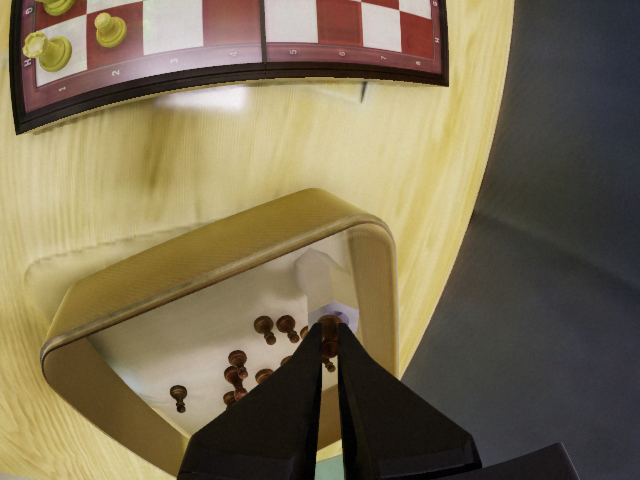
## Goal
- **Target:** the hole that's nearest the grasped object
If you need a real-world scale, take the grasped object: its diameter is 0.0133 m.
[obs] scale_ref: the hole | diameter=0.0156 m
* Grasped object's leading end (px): [329, 326]
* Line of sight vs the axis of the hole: 44°

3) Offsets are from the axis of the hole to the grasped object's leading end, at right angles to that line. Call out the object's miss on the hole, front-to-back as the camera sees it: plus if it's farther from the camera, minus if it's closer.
-8.2 mm

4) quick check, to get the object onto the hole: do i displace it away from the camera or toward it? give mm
away from the camera, 8.2 mm
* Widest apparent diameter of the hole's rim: 32 px
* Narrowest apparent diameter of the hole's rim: 22 px
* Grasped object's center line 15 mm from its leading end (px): [329, 346]
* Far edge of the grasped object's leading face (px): [330, 338]

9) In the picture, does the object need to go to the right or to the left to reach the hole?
It needs to go to the right.

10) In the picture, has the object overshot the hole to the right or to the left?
It has overshot to the left.

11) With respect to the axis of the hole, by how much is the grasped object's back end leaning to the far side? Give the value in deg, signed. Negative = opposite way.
-12

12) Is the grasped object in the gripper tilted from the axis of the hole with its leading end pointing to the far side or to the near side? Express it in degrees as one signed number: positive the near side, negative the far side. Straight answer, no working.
-12
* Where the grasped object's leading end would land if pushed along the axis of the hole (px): [328, 311]

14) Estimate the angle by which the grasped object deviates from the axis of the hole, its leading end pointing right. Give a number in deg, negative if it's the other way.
3
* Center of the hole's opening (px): [333, 322]
